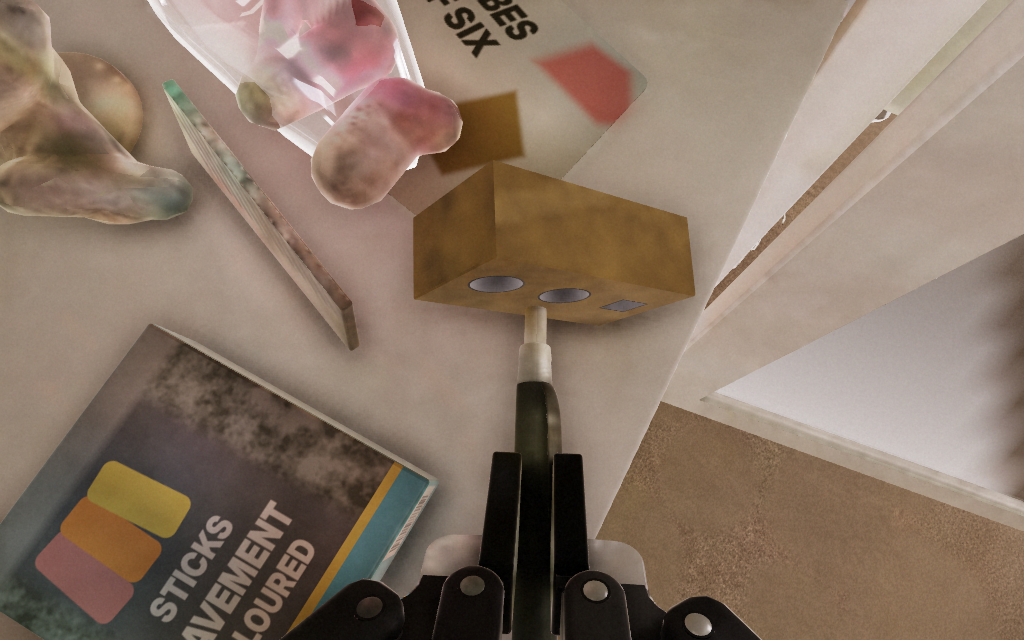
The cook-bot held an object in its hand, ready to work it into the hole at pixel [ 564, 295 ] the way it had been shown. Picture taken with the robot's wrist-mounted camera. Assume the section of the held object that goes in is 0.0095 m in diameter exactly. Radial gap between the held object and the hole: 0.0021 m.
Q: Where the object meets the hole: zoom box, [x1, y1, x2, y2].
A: [470, 260, 630, 420]
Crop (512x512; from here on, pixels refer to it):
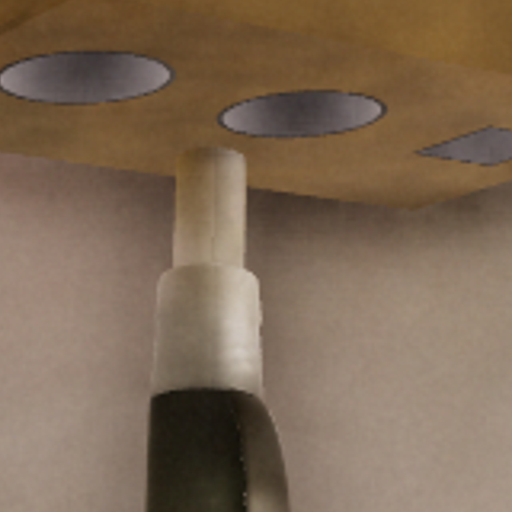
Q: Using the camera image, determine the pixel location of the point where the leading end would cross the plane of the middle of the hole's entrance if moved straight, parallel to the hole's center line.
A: [209, 132]
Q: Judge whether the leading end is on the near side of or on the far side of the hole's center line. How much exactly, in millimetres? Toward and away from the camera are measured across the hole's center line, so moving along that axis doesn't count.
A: 4 mm to the far side
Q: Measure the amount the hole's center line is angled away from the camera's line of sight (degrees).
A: 74
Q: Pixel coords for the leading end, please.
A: [211, 157]
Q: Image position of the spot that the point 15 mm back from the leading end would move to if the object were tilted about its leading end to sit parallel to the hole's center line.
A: [219, 324]
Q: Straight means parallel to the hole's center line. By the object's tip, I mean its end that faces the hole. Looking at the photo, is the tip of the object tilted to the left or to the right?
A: To the right.
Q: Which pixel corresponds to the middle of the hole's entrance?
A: [301, 115]
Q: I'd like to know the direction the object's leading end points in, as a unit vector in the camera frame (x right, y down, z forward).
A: [0.02, -0.94, 0.35]
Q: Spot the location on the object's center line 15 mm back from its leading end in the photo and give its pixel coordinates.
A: [209, 320]
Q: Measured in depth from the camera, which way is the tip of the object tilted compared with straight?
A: Away from the camera
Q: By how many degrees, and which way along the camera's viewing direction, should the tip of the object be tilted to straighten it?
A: 7° toward the camera
